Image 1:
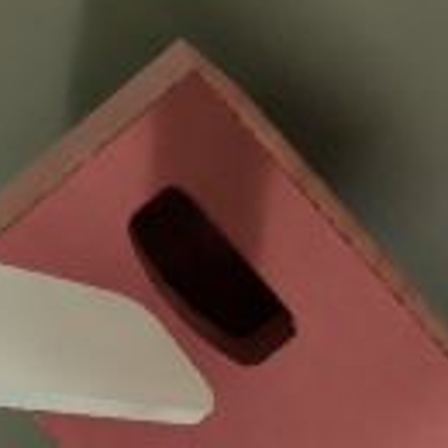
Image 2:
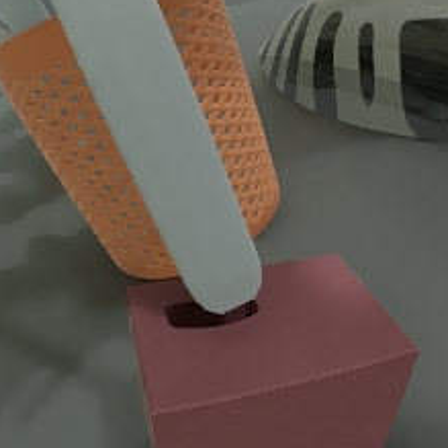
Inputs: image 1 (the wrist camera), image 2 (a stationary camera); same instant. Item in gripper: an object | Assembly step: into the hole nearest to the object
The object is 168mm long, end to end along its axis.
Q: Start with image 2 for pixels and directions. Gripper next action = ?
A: Tilt the object's tail end 19° to the right and 7° away from the viewer, pivoting on its leading end. Move the object 3.7 mm to the left and 5.0 mm away from the viewer. Then push it straight in.
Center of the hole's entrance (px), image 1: (205, 281)
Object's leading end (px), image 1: (172, 360)
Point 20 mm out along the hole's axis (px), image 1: (218, 334)
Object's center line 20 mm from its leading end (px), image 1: (117, 351)
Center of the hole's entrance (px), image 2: (213, 312)
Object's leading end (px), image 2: (235, 301)
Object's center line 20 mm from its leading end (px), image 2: (190, 198)
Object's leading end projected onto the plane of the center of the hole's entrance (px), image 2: (234, 331)
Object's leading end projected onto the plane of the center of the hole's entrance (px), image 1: (169, 343)
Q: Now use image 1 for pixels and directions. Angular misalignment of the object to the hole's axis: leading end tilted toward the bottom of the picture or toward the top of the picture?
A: Down
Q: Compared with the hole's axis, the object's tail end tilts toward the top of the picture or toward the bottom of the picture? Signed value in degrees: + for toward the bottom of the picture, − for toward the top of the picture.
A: -14
